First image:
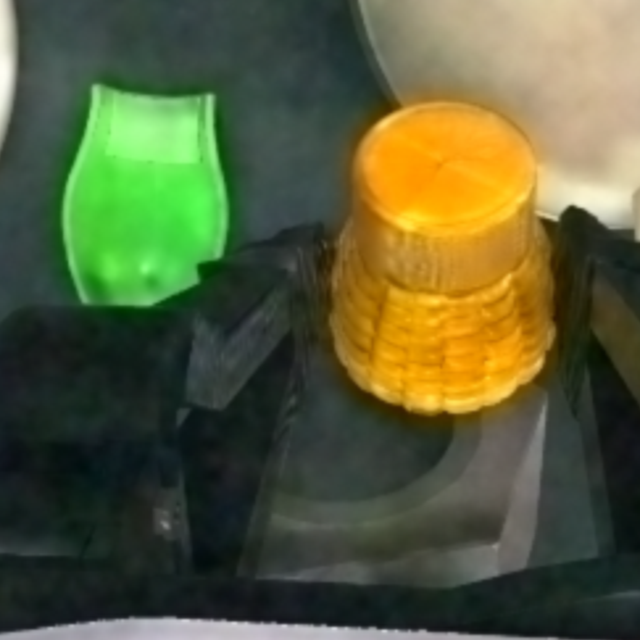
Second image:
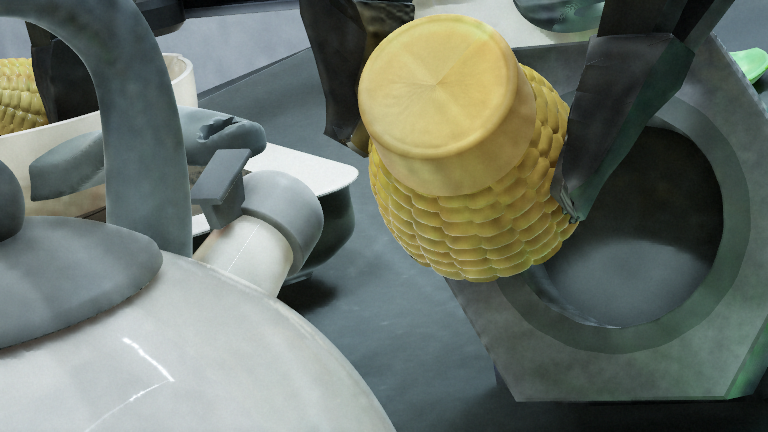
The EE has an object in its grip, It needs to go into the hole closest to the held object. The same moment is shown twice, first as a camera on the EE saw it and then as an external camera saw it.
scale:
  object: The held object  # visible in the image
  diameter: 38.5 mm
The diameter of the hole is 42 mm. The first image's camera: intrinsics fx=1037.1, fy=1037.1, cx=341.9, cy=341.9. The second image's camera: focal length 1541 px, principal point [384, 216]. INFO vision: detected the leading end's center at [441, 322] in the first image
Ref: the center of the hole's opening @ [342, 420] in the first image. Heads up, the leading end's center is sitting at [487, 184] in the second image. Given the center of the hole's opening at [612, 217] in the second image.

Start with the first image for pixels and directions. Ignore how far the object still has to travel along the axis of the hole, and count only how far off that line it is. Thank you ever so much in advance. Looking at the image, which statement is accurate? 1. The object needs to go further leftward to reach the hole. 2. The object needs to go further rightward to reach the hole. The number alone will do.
1

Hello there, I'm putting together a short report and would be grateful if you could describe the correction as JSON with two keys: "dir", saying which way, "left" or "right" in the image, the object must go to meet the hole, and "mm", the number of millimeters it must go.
{"dir": "left", "mm": 18.3}

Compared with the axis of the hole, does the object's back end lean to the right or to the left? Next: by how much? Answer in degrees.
1 degree left

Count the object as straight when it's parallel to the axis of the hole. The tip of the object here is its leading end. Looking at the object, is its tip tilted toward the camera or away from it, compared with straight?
away

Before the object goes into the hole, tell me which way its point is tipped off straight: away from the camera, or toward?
Away

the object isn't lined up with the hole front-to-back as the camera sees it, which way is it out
forward, toward the camera

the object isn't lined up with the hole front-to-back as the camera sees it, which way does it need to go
back, away from the camera

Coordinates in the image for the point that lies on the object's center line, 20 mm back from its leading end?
[442, 248]

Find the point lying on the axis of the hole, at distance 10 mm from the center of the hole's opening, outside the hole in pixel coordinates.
[340, 379]

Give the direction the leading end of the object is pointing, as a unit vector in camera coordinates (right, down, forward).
[0.07, 0.56, 0.83]

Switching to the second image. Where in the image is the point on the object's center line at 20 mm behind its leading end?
[462, 136]

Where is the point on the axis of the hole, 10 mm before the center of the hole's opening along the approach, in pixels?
[600, 213]

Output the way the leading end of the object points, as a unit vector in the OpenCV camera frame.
[0.26, 0.39, 0.88]

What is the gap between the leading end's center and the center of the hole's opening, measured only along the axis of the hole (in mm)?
23.5

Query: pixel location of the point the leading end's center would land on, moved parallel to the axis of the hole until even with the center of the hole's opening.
[521, 196]

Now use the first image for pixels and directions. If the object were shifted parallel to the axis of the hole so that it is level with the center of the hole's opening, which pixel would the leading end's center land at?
[440, 423]
